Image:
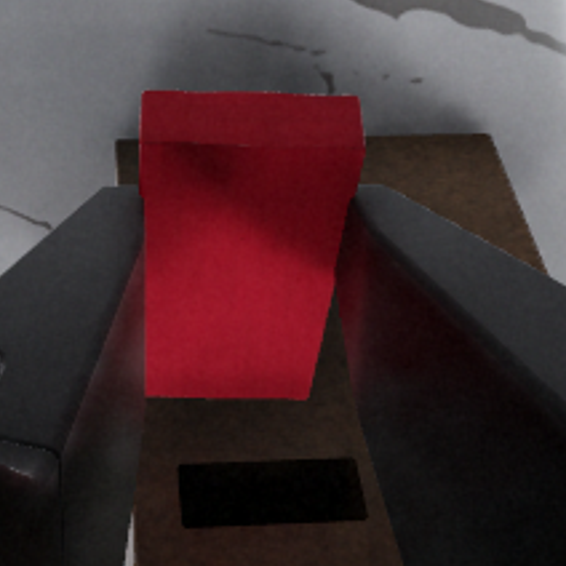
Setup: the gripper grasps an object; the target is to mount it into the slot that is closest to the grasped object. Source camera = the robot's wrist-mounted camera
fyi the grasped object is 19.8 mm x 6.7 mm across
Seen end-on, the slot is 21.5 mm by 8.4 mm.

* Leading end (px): (221, 374)
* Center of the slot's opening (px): (271, 491)
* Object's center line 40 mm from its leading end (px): (248, 144)
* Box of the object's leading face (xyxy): [135, 347, 308, 401]
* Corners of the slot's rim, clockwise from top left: (176, 464), (355, 457), (368, 520), (181, 528)
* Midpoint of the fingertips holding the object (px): (222, 238)
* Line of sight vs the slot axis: 33.0 degrees
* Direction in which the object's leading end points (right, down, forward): [-0.04, 0.67, 0.74]
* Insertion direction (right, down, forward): [-0.04, 0.76, 0.65]
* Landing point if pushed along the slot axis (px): (215, 433)
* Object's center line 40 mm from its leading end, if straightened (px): (248, 105)
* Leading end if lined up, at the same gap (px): (280, 433)
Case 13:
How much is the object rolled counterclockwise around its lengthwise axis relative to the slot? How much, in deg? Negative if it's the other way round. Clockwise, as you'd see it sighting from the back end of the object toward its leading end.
-4.0
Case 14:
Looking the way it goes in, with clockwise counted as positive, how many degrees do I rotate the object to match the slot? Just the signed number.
-4.0
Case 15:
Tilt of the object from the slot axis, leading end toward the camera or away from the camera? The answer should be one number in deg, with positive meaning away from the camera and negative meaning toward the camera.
+7.4
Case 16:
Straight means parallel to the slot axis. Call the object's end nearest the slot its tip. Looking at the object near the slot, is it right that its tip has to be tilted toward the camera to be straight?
Yes
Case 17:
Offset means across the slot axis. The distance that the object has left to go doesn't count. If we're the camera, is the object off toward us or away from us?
away from us
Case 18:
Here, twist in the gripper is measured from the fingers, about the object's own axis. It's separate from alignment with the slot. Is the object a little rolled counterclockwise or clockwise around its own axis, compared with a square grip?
Clockwise
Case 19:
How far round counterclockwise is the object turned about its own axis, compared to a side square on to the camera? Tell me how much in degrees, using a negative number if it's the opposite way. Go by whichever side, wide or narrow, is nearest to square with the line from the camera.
+7.1
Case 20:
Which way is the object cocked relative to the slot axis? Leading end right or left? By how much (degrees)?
Left, 0.8 degrees
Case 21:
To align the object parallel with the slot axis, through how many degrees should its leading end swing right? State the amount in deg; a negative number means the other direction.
+0.8
